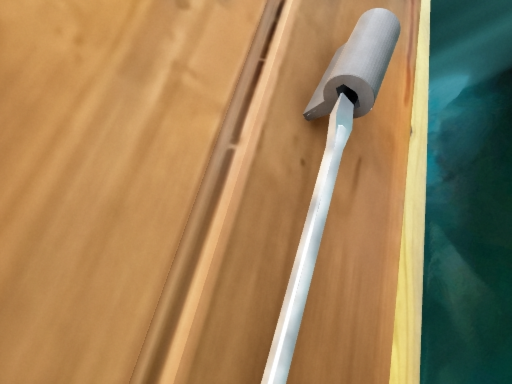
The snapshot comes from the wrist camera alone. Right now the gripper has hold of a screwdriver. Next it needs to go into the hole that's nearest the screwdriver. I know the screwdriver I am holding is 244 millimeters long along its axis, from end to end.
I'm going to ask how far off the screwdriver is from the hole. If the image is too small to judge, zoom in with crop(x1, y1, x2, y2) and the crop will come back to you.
crop(290, 60, 390, 160)
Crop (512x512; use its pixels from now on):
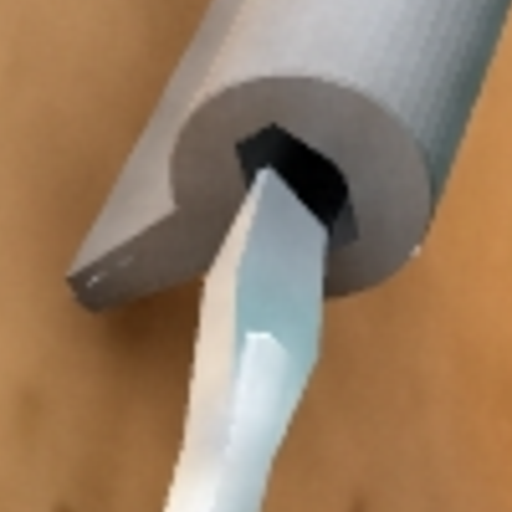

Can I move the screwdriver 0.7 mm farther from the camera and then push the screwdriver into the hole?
Not yet. Swing the screwdriver's tail end 6.5° left and 6.8° closer to the camera, pivoting on its leading end. Then make that move, and slide it straight in.

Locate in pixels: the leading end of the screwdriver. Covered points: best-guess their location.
(292, 201)

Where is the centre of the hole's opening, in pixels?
(297, 191)

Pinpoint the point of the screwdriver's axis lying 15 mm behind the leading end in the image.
(254, 349)

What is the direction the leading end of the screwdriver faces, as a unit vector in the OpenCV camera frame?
[0.29, -0.80, 0.53]

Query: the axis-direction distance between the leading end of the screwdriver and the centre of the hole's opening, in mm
2.1

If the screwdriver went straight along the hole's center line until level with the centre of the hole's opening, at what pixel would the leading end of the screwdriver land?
(299, 184)

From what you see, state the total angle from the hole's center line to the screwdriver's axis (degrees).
9.4
